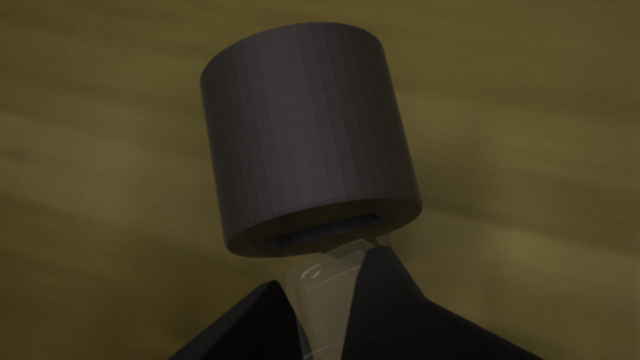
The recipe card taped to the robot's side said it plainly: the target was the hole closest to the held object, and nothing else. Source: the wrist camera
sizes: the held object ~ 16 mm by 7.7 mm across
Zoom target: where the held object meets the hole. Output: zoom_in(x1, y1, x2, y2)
zoom_in(230, 170, 420, 360)
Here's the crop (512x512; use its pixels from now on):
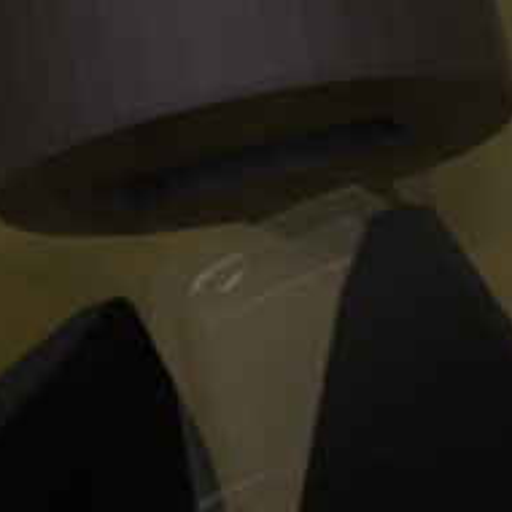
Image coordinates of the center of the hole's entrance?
(256, 164)
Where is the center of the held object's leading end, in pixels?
(271, 241)
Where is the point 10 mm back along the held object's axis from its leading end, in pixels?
(307, 394)
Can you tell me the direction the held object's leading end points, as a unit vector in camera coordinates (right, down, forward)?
[-0.19, -0.81, 0.55]
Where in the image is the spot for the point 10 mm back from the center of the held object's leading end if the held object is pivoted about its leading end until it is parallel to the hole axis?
(305, 406)
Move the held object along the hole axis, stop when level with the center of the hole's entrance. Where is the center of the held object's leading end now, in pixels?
(258, 178)
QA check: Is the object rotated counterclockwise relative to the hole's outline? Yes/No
Yes
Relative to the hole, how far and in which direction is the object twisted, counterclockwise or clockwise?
It's twisted 15° counterclockwise.
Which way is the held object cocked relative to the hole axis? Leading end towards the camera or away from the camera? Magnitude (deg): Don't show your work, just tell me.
16° away
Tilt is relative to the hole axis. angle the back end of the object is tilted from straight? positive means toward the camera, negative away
+16°
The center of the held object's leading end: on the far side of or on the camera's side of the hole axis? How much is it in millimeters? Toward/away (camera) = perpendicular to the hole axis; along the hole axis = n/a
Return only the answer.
3.7 mm to the far side
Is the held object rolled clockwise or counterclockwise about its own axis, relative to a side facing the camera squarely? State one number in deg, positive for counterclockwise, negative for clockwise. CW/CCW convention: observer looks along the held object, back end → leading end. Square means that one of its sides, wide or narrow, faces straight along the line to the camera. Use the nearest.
+27
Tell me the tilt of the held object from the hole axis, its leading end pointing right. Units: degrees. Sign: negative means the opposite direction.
-1
